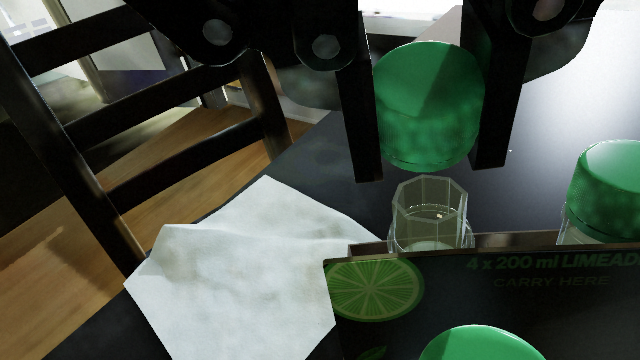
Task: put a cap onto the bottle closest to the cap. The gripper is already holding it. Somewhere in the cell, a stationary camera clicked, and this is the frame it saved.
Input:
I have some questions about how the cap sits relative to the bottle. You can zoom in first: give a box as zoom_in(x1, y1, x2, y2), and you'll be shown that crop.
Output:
zoom_in(290, 0, 580, 290)
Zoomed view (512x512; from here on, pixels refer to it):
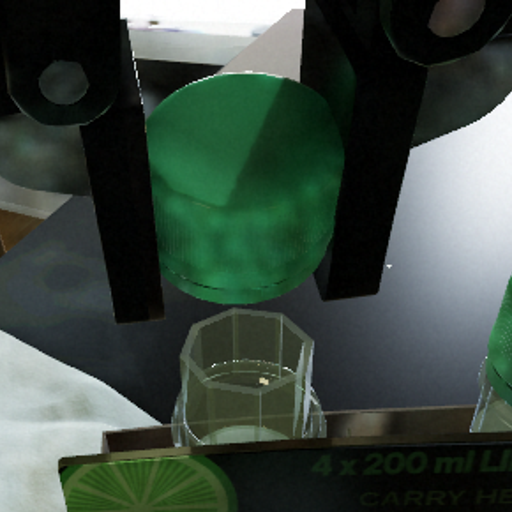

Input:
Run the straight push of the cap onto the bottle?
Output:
No. Swing the cap's tail end 17.4° further from the camera, pivoting on its bottom. Then guide it straight on.
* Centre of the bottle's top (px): [245, 348]
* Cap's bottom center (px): [235, 232]
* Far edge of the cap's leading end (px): [235, 167]
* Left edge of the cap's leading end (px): [146, 234]
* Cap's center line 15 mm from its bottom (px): [237, 156]
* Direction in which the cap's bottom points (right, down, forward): [0.18, 0.54, 0.82]
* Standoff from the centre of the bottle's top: 21.2 mm
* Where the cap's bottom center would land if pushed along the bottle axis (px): [237, 342]
